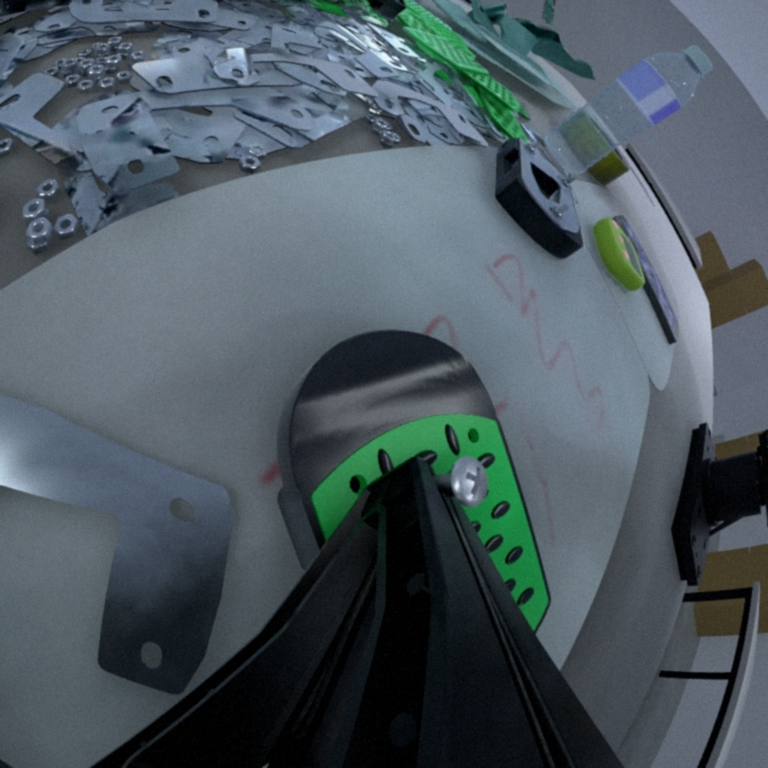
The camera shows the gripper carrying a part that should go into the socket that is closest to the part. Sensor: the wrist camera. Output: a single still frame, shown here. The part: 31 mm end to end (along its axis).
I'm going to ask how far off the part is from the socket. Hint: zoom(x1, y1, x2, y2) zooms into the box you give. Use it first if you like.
zoom(280, 430, 420, 570)
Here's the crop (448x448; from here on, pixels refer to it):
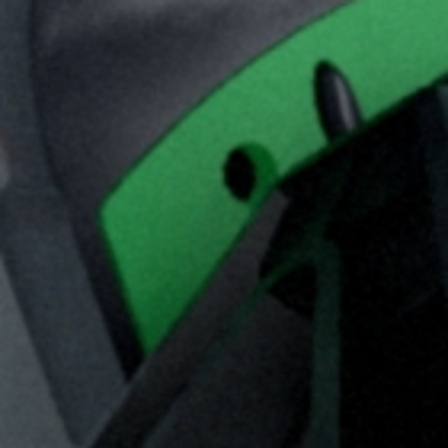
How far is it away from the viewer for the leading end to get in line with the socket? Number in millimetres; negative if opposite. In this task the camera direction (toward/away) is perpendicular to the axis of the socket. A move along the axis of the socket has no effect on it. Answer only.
-0.3
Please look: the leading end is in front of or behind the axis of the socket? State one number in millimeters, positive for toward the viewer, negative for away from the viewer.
-0.3
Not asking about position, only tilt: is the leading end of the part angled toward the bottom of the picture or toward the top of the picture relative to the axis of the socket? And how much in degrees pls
Hard to tell from this view: somewhere between 18.0° up and 11.0° down. A closer look or another angle would help.
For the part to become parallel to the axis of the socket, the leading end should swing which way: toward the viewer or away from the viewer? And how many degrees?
Hard to tell from this view: somewhere between 14.0° toward and 14.0° away. I'd look again from closer, or from another side.
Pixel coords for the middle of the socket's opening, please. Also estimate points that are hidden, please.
(251, 173)
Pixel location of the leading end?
(273, 209)
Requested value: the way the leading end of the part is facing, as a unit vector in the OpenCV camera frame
[-0.57, 0.30, 0.76]
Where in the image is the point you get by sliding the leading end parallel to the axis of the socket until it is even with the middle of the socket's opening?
(258, 210)
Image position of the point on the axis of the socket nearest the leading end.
(265, 172)
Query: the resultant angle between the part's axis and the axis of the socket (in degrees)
3.6°
